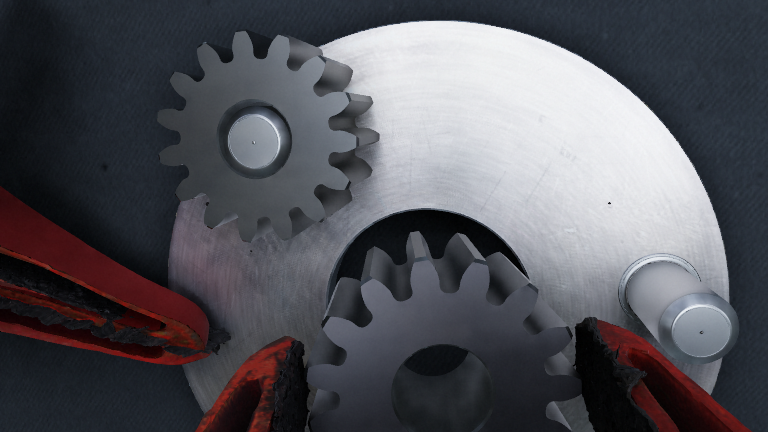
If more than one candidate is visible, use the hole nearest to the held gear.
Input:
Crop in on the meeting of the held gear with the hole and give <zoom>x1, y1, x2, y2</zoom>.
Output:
<zoom>310, 32, 710, 432</zoom>
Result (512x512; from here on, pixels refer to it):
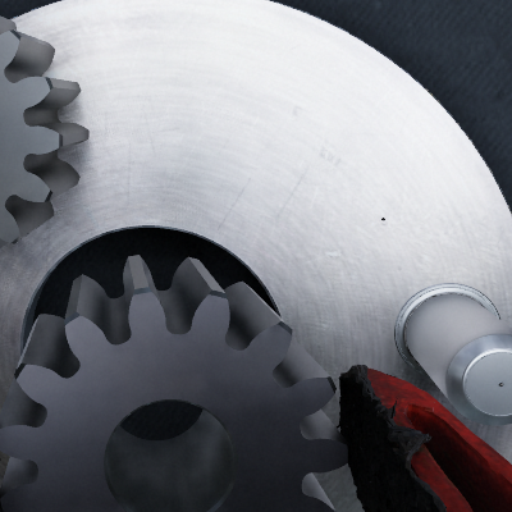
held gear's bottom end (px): (156, 391)
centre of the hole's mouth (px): (150, 357)
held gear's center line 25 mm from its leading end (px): (170, 462)
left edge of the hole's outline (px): (23, 326)
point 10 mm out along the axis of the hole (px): (145, 376)
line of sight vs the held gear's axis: 20 deg
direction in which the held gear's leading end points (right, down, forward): [0.01, -0.13, 0.99]
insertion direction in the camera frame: [0.16, -0.17, 0.97]
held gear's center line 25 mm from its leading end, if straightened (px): (140, 471)
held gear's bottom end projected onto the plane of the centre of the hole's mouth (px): (167, 333)

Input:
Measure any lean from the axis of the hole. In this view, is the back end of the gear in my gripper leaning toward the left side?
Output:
No

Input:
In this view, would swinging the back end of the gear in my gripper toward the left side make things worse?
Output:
No

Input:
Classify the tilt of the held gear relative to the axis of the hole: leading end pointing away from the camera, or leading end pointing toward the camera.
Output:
away

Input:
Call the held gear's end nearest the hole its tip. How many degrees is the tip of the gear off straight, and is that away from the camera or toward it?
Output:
4°, away from the camera

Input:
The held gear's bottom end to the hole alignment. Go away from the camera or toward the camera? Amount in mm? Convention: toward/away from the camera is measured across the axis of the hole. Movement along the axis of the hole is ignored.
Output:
away, 5.5 mm

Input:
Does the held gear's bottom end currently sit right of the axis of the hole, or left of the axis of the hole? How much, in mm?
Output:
right, 2.2 mm

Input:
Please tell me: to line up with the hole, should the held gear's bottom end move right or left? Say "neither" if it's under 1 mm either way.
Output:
left
